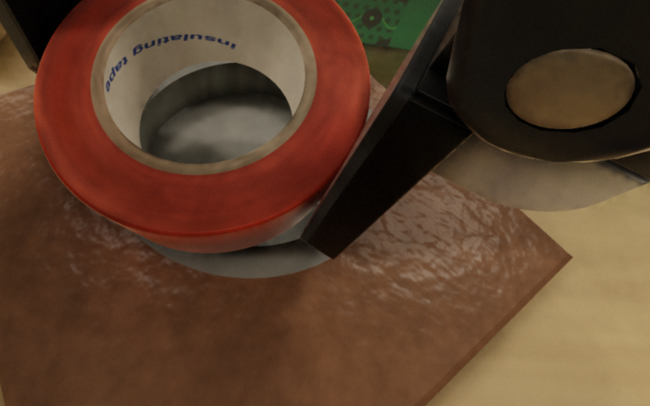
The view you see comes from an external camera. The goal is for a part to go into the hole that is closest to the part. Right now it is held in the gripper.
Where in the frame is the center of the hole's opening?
(252, 138)

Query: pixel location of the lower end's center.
(217, 125)

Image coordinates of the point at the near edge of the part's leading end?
(212, 254)

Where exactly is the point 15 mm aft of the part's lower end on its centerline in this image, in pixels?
(207, 84)

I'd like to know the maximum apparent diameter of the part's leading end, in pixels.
256 px

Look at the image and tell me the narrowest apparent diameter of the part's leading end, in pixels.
226 px

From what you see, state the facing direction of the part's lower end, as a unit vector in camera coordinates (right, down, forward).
[-0.02, 0.34, 0.94]

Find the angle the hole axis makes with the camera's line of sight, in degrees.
39 degrees

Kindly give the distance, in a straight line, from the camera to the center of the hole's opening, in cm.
8.3 cm

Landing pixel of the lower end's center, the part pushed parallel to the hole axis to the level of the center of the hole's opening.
(217, 148)

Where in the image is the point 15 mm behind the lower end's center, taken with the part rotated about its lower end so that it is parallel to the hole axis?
(215, 68)

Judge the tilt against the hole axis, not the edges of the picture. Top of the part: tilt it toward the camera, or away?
Away

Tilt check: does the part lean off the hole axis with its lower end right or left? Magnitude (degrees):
right, 4 degrees

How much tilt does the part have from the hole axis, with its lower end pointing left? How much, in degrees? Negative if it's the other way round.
-4

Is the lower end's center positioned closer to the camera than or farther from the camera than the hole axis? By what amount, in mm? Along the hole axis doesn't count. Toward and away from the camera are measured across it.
closer, 3.5 mm
